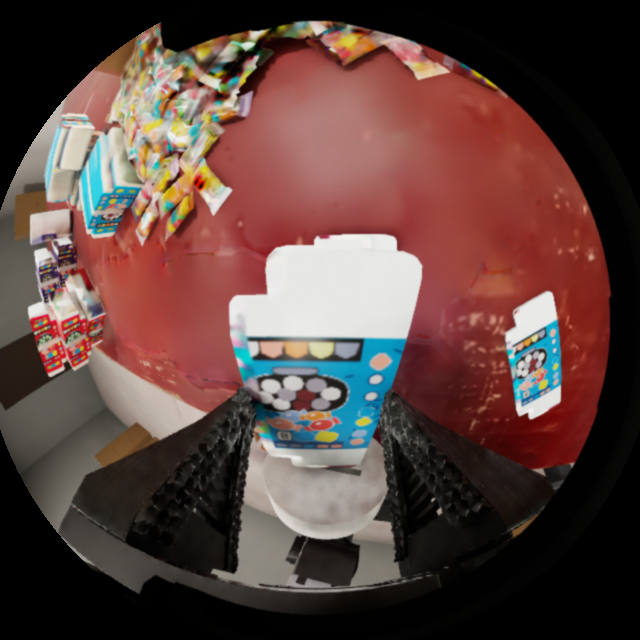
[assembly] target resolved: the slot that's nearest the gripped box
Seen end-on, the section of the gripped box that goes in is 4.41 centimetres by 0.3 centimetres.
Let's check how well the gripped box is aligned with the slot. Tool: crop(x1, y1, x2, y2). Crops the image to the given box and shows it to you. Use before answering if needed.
crop(130, 180, 500, 550)
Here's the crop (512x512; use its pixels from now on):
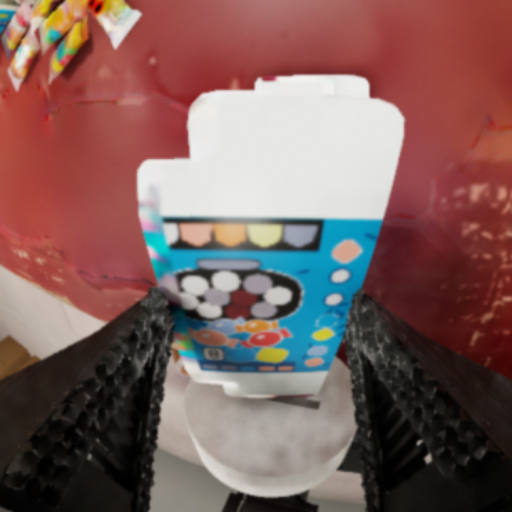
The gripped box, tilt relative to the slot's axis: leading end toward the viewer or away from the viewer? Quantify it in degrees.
12 degrees away
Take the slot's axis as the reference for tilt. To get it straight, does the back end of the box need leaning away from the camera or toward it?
Away from the camera
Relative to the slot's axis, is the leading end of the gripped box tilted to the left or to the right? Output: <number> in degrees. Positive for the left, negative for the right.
3
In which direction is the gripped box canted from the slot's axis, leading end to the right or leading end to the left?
Left
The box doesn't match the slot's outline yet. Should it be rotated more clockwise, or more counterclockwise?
It should be rotated more clockwise.
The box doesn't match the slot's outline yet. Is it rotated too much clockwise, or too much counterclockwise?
It's rotated too much counterclockwise.
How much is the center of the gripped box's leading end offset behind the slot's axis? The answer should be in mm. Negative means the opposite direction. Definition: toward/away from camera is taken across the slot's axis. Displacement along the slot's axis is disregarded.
-0.7
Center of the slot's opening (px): (272, 396)
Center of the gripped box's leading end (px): (271, 394)
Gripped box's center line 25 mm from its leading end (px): (274, 373)
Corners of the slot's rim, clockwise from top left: (230, 382), (320, 401), (318, 409), (226, 389)
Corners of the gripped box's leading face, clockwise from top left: (229, 391), (313, 391), (313, 396), (229, 396)
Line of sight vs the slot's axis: 34 degrees
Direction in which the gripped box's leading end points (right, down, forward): [-0.03, 0.85, 0.53]
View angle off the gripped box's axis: 22 degrees
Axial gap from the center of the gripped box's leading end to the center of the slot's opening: 2.6 mm
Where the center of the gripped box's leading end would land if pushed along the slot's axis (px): (271, 397)
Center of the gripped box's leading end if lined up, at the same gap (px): (272, 393)
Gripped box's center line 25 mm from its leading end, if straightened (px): (271, 363)
